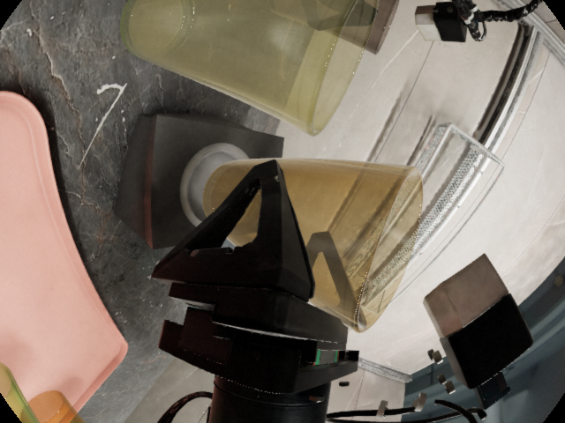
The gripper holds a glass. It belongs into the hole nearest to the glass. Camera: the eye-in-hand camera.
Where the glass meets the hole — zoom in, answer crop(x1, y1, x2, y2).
crop(110, 0, 430, 320)
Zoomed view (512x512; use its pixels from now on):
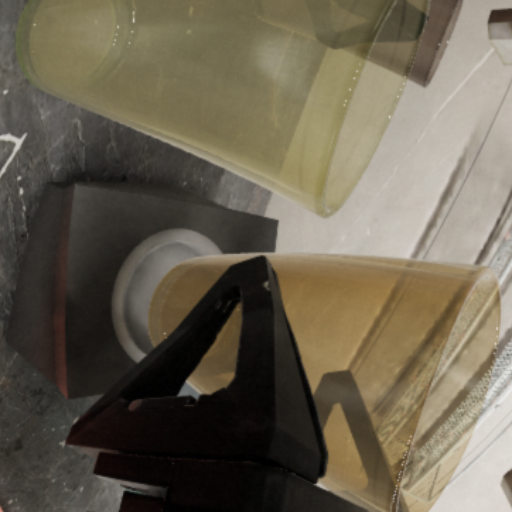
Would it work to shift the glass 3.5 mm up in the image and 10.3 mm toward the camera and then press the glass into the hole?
No. Tilt the glass's rear end 2 deg up in the image, pivoting on its leading end. Then make that move, and push it straight in.
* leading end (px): (197, 313)
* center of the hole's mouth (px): (178, 302)
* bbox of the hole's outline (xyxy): [122, 240, 225, 361]
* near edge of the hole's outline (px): (125, 287)
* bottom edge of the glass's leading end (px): (181, 367)
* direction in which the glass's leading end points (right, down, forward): [-0.71, -0.25, 0.66]
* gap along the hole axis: 4.8 mm
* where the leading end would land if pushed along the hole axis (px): (191, 312)
